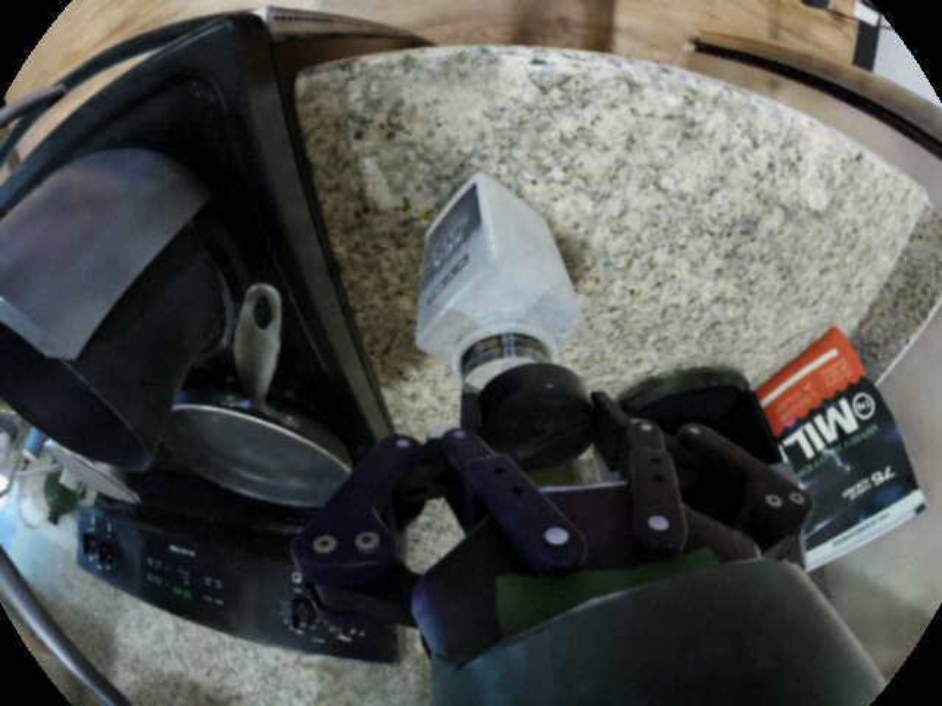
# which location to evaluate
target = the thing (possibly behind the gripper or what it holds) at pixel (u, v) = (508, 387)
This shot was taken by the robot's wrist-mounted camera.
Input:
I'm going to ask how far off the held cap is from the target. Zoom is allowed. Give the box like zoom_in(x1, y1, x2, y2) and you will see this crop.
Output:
zoom_in(410, 290, 630, 510)
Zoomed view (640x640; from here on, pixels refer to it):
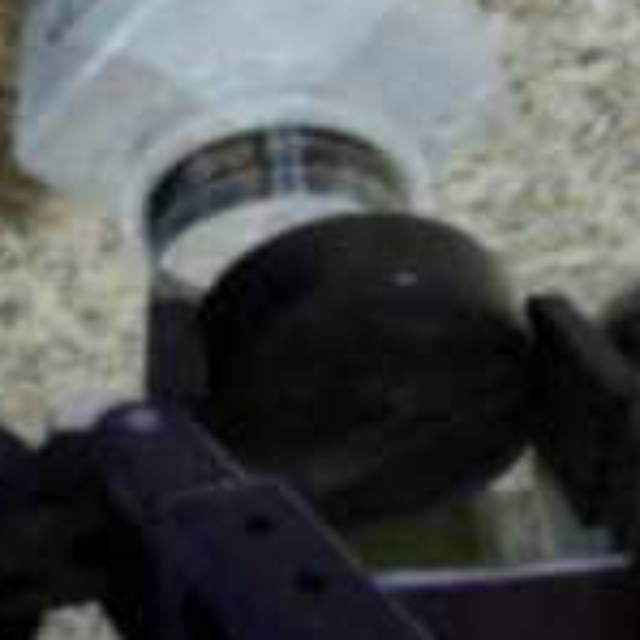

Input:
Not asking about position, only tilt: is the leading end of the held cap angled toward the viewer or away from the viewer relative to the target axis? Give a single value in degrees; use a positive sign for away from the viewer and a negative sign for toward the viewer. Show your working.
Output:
If it were straight, the held cap would be seen about 58° from end-on
It's seen about 45° from end-on
Its back end leans 58 - 45 = 13° toward the viewer, so its leading end points away from the viewer
Answer: 13
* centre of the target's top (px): x=286, y=284
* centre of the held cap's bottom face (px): x=356, y=342
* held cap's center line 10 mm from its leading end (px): x=364, y=386
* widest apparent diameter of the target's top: 290 px
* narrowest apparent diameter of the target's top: 168 px
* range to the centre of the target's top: 18.0 cm
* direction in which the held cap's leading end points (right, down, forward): [-0.01, -0.58, 0.82]
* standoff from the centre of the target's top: 12.3 mm
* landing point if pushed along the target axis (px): x=345, y=282
